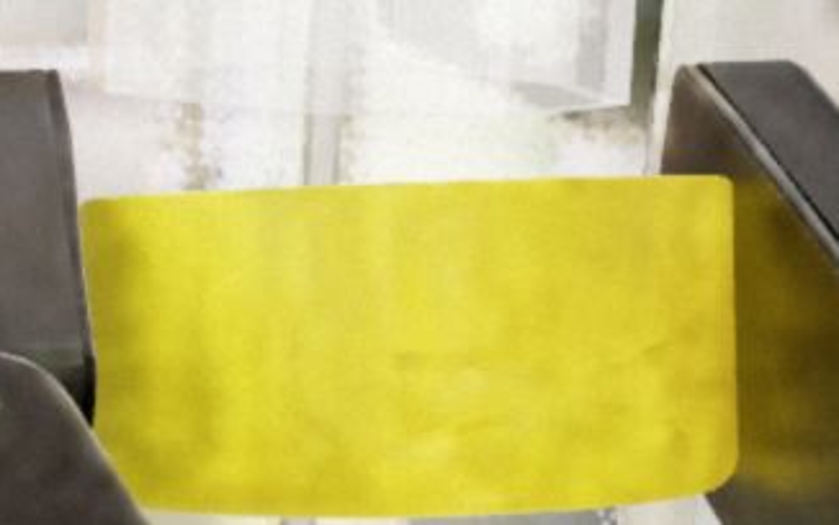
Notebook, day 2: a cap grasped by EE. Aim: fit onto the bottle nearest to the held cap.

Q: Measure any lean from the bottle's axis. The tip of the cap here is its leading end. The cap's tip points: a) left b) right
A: a
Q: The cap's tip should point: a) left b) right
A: b
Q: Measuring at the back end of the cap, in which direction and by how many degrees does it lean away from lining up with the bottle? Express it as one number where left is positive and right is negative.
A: -5°
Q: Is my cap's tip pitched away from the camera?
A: Yes.
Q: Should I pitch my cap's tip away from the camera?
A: No.
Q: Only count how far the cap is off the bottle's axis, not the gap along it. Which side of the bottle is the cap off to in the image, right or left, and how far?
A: Right, 3.0 mm
